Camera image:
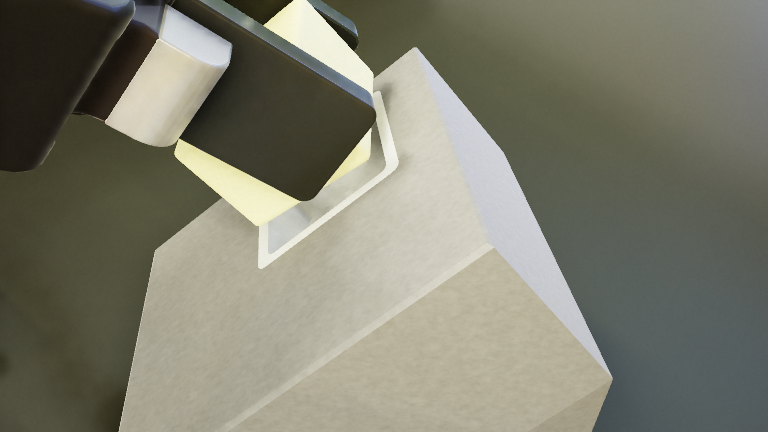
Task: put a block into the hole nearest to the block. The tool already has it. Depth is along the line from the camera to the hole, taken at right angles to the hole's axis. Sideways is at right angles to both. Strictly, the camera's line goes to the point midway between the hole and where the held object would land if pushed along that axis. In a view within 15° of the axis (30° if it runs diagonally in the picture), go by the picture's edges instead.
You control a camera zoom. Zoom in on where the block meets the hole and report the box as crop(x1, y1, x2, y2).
crop(210, 60, 480, 330)
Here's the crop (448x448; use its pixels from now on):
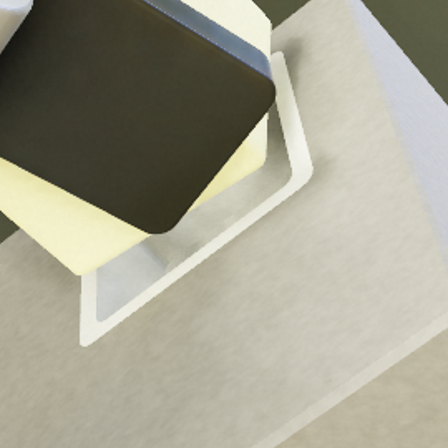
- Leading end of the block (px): (180, 149)
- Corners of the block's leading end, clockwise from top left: (106, 134), (276, 21), (270, 166), (79, 284)
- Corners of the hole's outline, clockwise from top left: (96, 200), (268, 67), (294, 179), (96, 327)
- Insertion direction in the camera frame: [0.61, 0.63, 0.47]
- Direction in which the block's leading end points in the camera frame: [0.62, 0.59, 0.52]
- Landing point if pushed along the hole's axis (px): (205, 175)

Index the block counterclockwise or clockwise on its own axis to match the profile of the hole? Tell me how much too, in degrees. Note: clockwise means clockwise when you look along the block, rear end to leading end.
Counterclockwise, 11°

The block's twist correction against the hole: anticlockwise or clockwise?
The twist correction is anticlockwise.

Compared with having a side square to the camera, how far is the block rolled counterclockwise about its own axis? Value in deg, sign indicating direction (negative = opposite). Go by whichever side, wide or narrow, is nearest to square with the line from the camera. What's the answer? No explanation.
-29

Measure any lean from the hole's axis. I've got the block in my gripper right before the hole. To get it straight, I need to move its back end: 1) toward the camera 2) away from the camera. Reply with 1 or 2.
2

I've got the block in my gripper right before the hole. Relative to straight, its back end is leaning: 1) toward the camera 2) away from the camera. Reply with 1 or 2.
1

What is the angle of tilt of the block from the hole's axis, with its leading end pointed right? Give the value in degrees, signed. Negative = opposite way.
2

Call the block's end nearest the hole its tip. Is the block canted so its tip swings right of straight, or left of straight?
Right
